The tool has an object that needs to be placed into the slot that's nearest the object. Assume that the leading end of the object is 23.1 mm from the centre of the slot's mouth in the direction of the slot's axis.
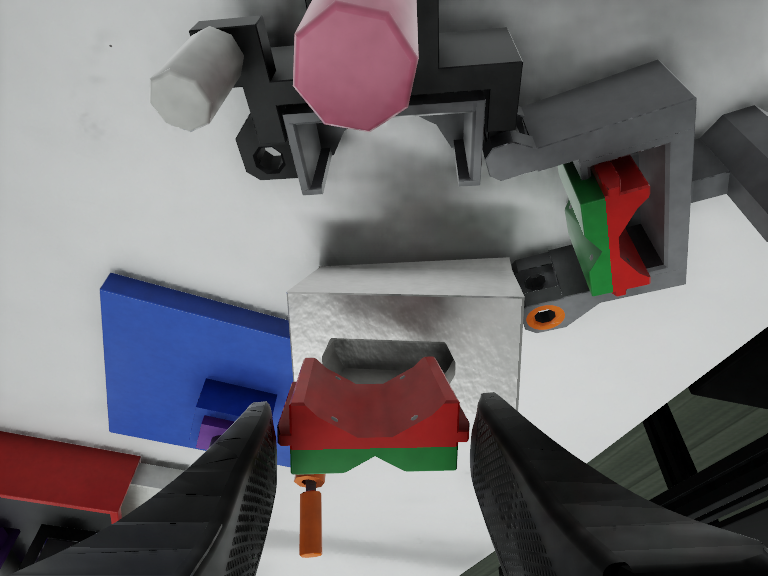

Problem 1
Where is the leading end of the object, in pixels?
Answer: (369, 384)
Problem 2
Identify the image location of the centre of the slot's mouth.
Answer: (387, 365)
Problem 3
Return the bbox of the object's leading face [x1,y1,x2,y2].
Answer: [294, 356, 443, 413]
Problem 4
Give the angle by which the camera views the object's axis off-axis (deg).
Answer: 21°
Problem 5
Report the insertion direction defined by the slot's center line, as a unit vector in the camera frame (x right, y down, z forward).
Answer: [0.16, -0.25, 0.95]
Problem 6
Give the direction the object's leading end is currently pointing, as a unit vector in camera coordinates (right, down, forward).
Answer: [-0.07, -0.17, 0.98]
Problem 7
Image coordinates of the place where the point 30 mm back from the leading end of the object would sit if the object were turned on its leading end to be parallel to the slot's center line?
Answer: (348, 436)
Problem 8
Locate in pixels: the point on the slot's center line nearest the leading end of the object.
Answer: (376, 394)
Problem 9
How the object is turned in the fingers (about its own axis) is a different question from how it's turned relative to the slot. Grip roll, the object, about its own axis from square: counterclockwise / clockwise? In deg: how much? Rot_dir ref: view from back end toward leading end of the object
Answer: clockwise, 1°
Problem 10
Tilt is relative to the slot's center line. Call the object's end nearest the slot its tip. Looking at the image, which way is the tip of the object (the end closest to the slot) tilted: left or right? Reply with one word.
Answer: left
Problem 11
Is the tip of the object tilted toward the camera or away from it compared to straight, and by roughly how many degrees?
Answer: Away from the camera, 9°
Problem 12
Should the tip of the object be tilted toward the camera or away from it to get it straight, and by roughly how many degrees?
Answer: Toward the camera, 9°
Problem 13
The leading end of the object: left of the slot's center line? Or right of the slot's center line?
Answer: left
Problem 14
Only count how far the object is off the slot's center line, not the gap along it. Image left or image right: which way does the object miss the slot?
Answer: Image left
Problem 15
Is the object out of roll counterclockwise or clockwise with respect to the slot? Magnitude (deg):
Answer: clockwise, 2°
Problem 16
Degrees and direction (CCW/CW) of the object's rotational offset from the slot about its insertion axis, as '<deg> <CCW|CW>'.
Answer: 2 CW
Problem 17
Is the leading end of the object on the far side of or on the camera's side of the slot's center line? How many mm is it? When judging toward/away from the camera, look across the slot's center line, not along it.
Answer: camera's side, 2.4 mm
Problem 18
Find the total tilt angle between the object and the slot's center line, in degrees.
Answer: 14°
